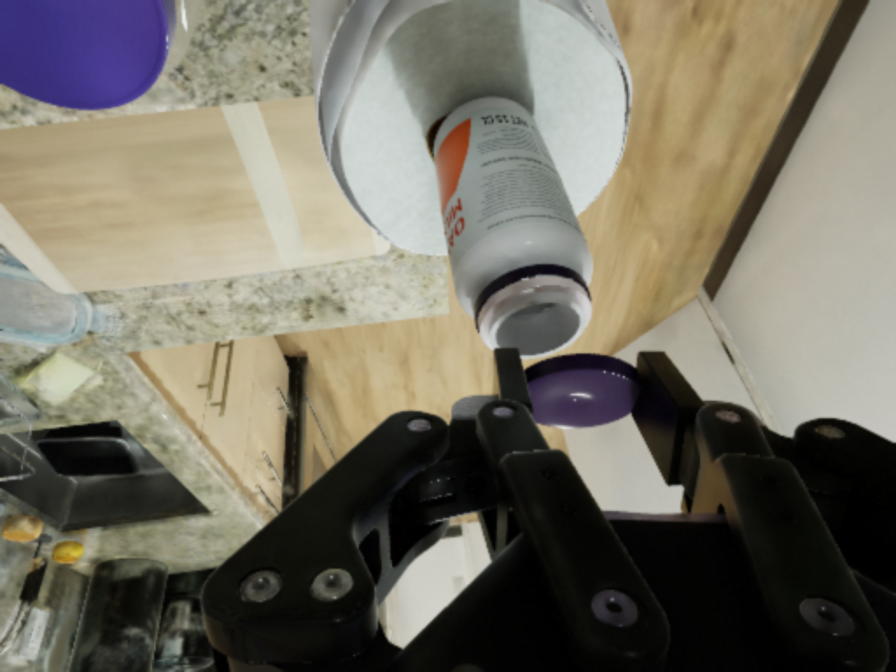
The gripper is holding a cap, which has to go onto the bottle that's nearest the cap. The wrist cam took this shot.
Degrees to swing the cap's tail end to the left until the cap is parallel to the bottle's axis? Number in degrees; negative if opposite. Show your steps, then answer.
Leading end at (575, 387)
10 mm back along its center line: (578, 417)
If it were straight, that would be at (584, 416)
The difference has a component of 6.1 px to the left
At about 3.51 px/mm, that's 6.1 / 3.51 = 1.7 mm
Its tail end leans asin(1.7 / 10) = 10° that way, so its leading end points to the right
Answer: -10
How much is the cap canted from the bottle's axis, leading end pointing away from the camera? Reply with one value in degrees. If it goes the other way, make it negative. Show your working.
Leading end at (575, 387)
10 mm back along its center line: (578, 417)
If it were straight, that would be at (584, 416)
The difference has a component of 0.0 px further from the camera
At about 1.57 px/mm, that's 0.0 / 1.57 = 0.0 mm
Its tail end leans asin(0.0 / 10) = 0° that way
Answer: 0
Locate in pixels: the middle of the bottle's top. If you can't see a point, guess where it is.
(537, 331)
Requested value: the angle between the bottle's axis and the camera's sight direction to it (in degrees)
54°
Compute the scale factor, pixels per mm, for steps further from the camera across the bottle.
1.8
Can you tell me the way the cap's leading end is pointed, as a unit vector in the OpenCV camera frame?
[0.04, -0.82, 0.56]
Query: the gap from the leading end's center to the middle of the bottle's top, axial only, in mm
23.2 mm
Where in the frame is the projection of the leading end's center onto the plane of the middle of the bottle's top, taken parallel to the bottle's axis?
(557, 327)
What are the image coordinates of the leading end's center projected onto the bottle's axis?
(554, 391)
